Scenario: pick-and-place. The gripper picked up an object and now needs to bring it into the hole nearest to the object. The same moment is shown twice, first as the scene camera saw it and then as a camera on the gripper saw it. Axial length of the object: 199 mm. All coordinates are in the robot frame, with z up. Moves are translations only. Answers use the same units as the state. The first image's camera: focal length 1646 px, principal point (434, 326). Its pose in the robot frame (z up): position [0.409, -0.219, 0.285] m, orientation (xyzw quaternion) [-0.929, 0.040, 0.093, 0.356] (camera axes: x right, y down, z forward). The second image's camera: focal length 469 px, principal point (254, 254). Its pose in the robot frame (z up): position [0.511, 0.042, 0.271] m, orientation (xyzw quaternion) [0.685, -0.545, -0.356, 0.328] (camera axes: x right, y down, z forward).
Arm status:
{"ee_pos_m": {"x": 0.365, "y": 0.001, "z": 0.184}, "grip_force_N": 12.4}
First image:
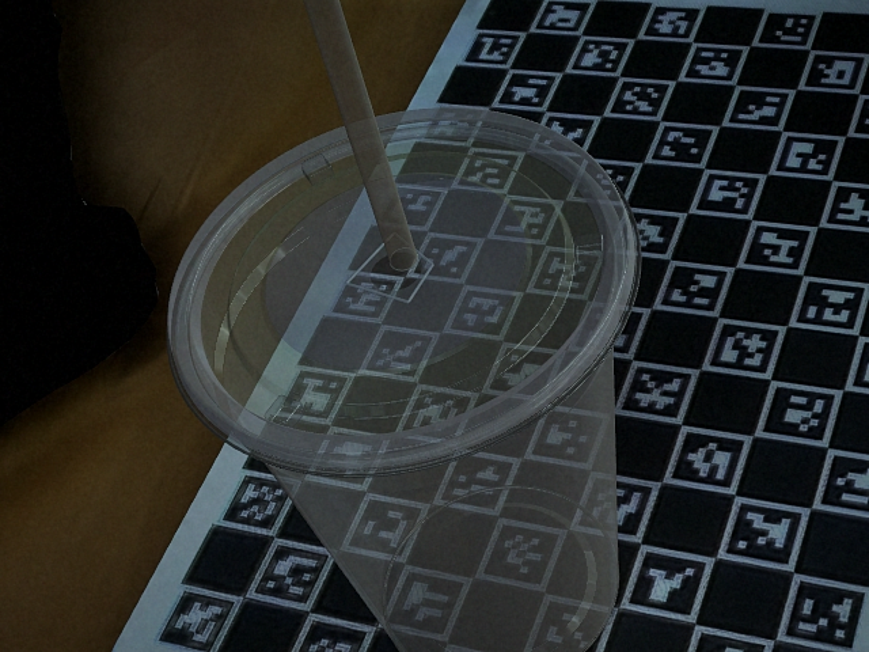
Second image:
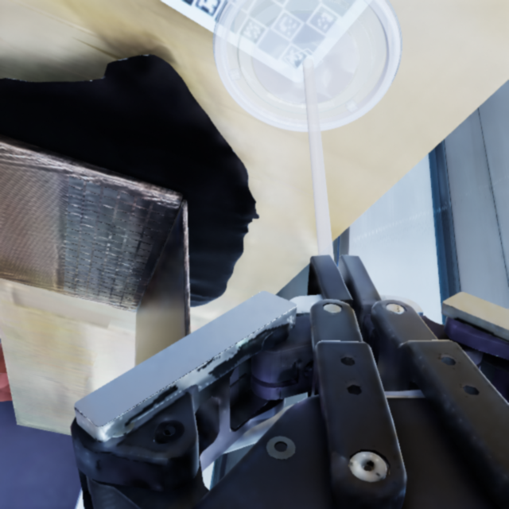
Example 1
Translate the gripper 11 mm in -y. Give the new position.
{"x": 0.365, "y": -0.010, "z": 0.184}
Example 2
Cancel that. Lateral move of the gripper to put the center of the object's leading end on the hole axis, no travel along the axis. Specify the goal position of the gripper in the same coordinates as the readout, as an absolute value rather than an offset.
{"x": 0.361, "y": 0.004, "z": 0.184}
